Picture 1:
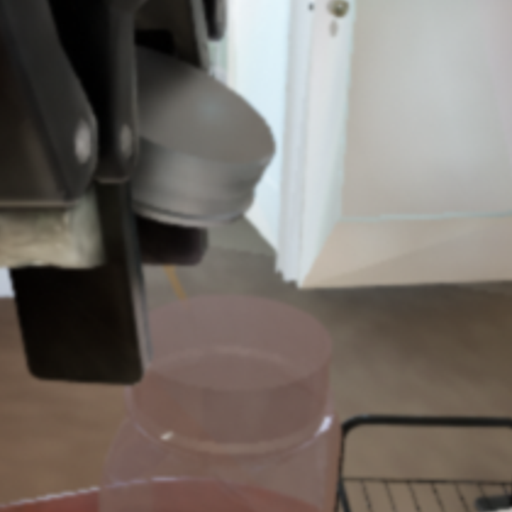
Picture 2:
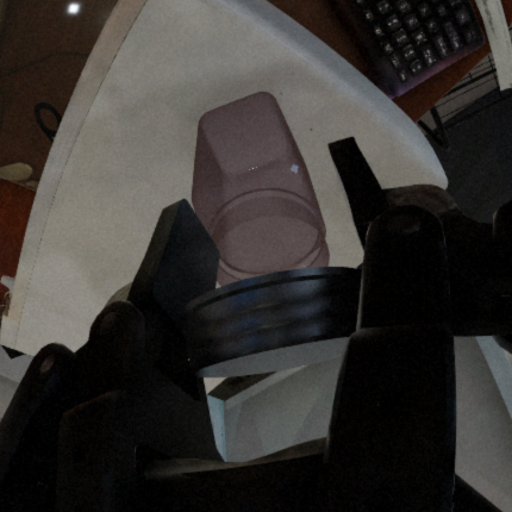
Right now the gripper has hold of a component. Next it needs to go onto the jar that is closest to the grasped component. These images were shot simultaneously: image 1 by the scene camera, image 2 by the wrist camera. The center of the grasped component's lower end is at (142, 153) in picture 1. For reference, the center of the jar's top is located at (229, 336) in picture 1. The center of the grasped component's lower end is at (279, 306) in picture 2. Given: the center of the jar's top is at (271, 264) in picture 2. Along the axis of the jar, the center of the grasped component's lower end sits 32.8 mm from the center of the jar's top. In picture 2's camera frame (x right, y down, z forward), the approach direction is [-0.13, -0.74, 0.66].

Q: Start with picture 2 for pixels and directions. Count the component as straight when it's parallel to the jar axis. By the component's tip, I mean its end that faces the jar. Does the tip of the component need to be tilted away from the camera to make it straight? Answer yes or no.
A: yes
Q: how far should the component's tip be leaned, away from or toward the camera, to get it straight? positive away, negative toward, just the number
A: +26°
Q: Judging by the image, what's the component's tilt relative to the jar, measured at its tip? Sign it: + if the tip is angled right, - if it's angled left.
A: -3°
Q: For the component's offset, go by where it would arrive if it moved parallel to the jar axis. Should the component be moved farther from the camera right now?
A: Yes
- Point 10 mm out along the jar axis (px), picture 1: (230, 287)
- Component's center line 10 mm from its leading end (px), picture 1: (163, 106)
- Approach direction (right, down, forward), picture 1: [0.04, 0.92, 0.39]
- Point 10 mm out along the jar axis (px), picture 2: (274, 288)
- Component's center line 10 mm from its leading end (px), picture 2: (288, 351)
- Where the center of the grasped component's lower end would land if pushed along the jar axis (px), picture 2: (266, 216)
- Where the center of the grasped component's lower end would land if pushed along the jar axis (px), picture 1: (147, 312)
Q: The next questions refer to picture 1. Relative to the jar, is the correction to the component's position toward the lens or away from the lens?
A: Toward the lens
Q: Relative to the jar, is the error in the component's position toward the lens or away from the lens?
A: Away from the lens
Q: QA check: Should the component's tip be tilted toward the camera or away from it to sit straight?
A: The tip should be tilted 11° toward the camera.
